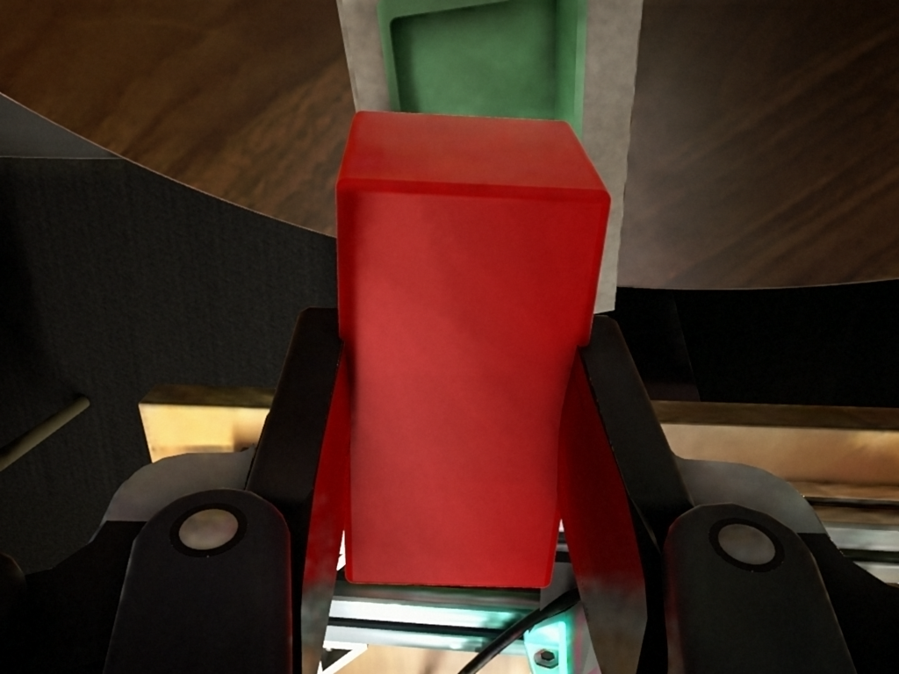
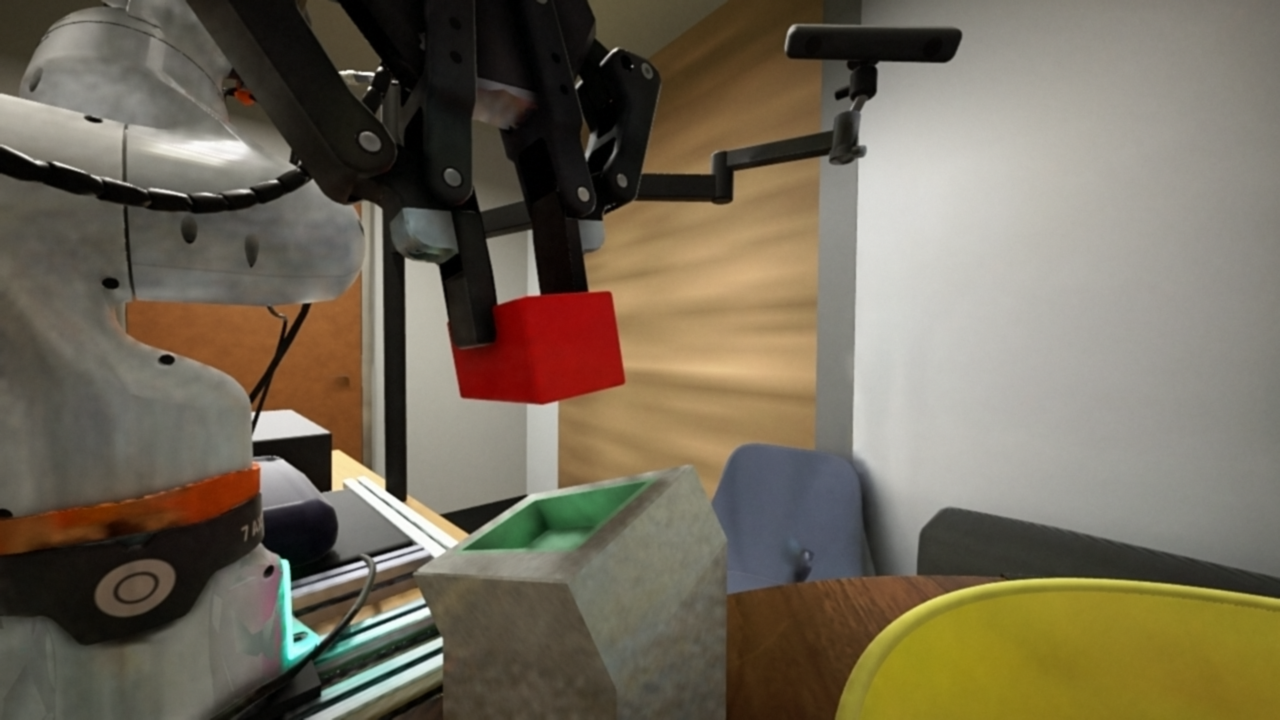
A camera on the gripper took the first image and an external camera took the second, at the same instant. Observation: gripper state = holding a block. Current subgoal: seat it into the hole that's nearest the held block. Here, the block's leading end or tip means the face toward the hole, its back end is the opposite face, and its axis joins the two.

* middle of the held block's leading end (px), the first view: (452, 308)
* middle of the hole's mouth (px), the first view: (491, 167)
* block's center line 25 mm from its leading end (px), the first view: (456, 402)
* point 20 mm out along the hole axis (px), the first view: (518, 230)
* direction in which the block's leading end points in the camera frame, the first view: [-0.02, -0.51, 0.86]
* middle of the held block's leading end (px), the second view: (536, 392)
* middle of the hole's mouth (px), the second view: (548, 518)
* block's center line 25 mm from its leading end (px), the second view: (524, 317)
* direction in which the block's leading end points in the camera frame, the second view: [0.14, 0.99, 0.07]
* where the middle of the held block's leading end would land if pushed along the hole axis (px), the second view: (582, 493)
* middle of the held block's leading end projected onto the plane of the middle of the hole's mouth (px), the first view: (414, 177)
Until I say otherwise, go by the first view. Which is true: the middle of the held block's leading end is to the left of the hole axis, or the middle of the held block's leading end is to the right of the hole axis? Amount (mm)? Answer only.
left, 14.1 mm
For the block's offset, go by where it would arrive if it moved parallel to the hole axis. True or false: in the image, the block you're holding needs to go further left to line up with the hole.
False
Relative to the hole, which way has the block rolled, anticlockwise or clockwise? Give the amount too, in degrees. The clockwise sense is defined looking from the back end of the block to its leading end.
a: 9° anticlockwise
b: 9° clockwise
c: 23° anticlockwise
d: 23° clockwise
b
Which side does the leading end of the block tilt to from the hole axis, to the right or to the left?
right
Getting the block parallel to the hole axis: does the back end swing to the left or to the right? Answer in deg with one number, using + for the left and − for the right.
-5
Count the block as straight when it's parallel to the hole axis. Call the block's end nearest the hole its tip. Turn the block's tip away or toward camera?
toward
